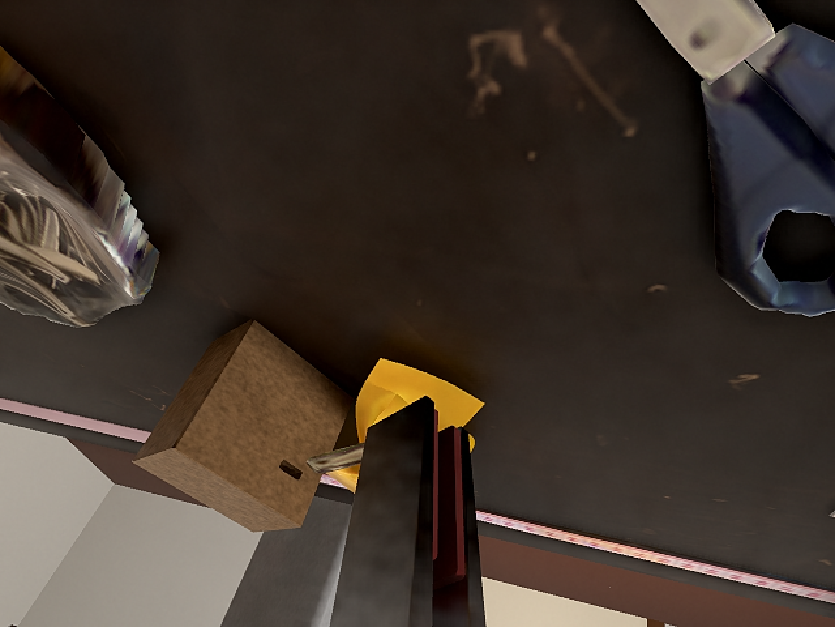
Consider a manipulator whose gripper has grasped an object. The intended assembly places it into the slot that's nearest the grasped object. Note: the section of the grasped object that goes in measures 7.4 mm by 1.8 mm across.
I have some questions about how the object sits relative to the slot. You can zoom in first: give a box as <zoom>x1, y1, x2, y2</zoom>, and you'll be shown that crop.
<zoom>260, 400, 400, 540</zoom>
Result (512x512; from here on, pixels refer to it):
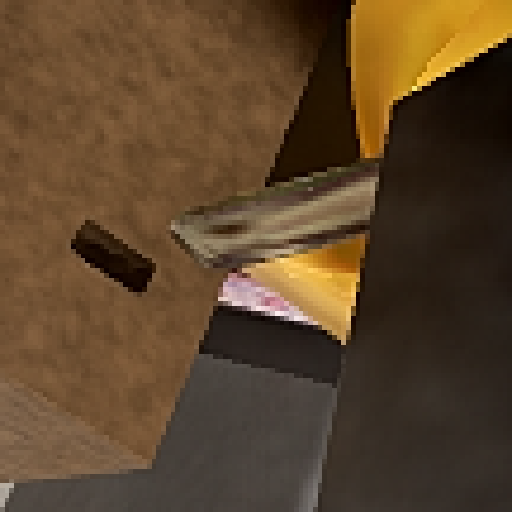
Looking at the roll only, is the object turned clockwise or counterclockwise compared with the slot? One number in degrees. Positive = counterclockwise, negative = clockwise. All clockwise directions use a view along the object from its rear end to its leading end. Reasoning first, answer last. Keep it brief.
Across its leading end, its midline runs from (163, 222) to (206, 268)
Matched to the slot, that would run from (160, 228) to (209, 262)
So it's rolled about 12° clockwise
=> -12
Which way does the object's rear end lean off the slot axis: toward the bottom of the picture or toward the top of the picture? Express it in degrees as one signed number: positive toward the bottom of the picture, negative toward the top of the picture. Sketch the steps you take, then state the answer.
Leading end at (185, 245)
20 mm back along its center line: (325, 211)
If it were straight, that would be at (322, 215)
The difference has a component of 2.5 px toward the top of the picture
At about 12.06 px/mm, that's 2.5 / 12.06 = 0.2 mm
Its rear end leans asin(0.2 / 20) = 1° that way, so its leading end points toward the bottom of the picture
=> -1
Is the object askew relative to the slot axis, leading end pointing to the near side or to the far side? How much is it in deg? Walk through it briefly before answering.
Leading end at (185, 245)
20 mm back along its center line: (325, 211)
If it were straight, that would be at (322, 215)
The difference has a component of 3.8 px to the far side
At about 9.09 px/mm, that's 3.8 / 9.09 = 0.4 mm
Its rear end leans asin(0.4 / 20) = 1° that way, so its leading end points to the near side
=> near side, 1°
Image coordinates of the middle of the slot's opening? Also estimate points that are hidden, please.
(113, 257)
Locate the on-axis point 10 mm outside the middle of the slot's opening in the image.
(175, 244)
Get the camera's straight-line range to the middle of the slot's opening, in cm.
20.2 cm
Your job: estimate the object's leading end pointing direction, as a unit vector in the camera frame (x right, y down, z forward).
[-0.72, 0.31, 0.61]
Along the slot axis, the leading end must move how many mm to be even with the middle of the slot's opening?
9.0 mm
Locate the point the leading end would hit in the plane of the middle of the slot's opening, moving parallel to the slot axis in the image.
(129, 258)
